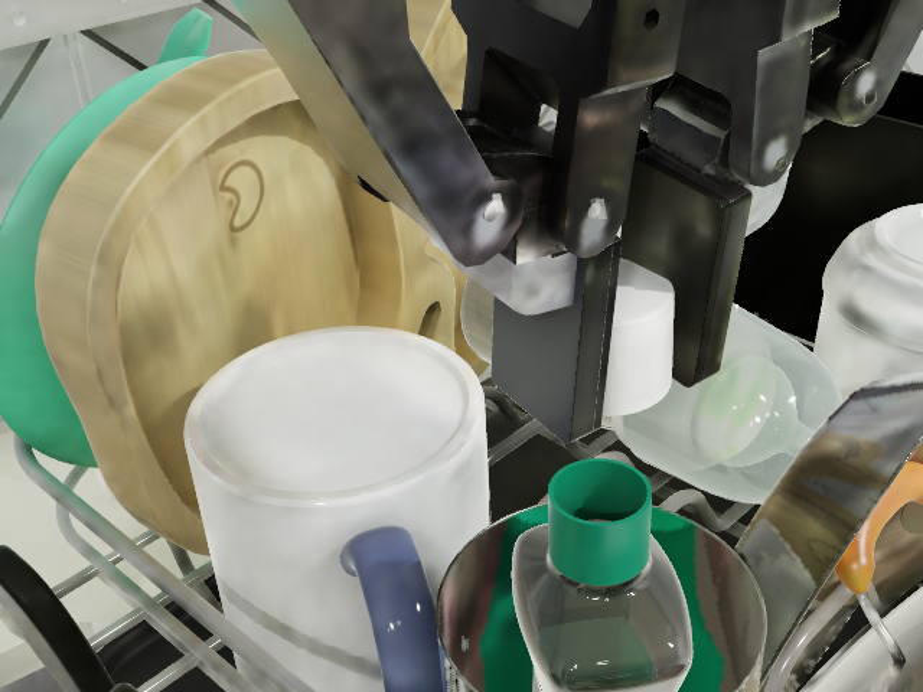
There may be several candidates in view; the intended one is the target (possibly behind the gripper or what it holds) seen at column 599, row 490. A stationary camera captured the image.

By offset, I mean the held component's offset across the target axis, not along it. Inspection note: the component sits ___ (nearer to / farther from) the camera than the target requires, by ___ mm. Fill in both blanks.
Nearer to, 7.4 mm
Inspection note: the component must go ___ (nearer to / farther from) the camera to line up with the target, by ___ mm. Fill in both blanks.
Farther from, 7.4 mm
